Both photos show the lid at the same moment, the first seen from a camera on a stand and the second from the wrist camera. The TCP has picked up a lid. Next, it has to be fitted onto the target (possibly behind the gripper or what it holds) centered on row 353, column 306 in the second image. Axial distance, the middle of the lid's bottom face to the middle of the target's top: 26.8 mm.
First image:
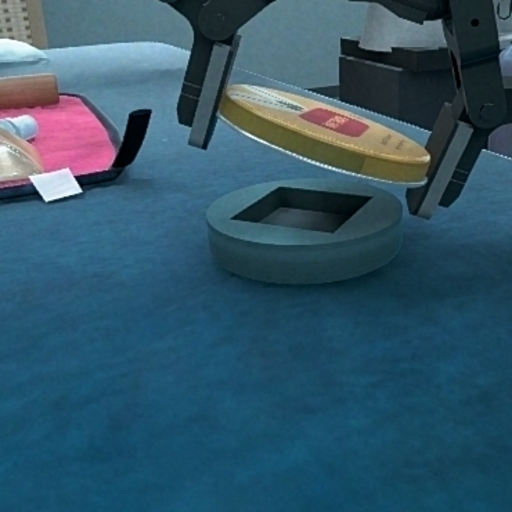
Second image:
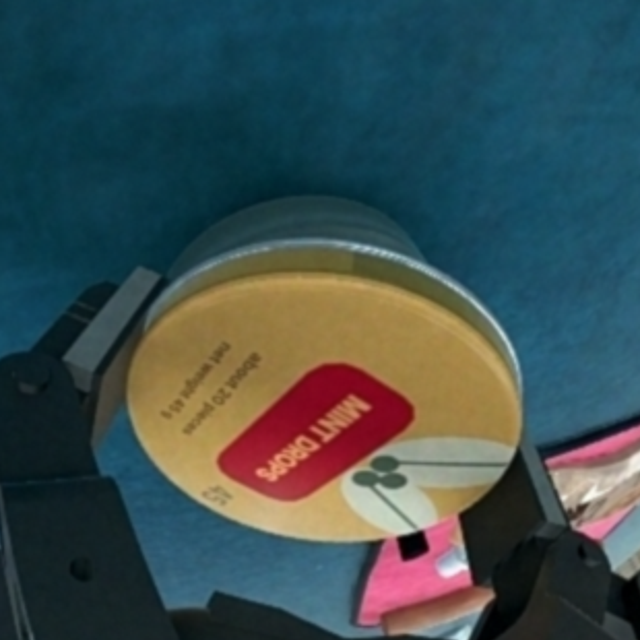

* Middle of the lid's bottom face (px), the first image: (320, 143)
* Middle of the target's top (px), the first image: (303, 207)
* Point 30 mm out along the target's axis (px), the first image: (300, 129)
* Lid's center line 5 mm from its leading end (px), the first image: (325, 130)
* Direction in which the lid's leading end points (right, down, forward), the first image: [-0.31, 0.91, 0.29]
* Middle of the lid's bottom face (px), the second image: (322, 413)
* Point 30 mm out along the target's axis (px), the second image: (338, 453)
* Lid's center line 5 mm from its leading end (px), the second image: (320, 432)
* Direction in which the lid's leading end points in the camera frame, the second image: [0.08, -0.62, 0.78]
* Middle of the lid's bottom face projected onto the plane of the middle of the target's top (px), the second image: (294, 322)
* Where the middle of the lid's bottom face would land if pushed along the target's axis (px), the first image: (322, 215)

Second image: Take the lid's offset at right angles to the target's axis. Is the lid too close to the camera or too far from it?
Too close

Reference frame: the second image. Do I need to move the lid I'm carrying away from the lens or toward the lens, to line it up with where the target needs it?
I need to move it away from the lens.

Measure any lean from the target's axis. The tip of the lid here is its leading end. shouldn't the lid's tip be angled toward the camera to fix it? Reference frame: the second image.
yes

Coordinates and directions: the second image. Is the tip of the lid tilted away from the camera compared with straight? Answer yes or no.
yes

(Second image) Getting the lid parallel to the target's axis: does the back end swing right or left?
Right

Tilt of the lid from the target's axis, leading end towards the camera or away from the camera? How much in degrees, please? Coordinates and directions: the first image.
3° towards

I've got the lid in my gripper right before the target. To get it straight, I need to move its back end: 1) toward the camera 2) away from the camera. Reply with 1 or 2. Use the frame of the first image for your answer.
1
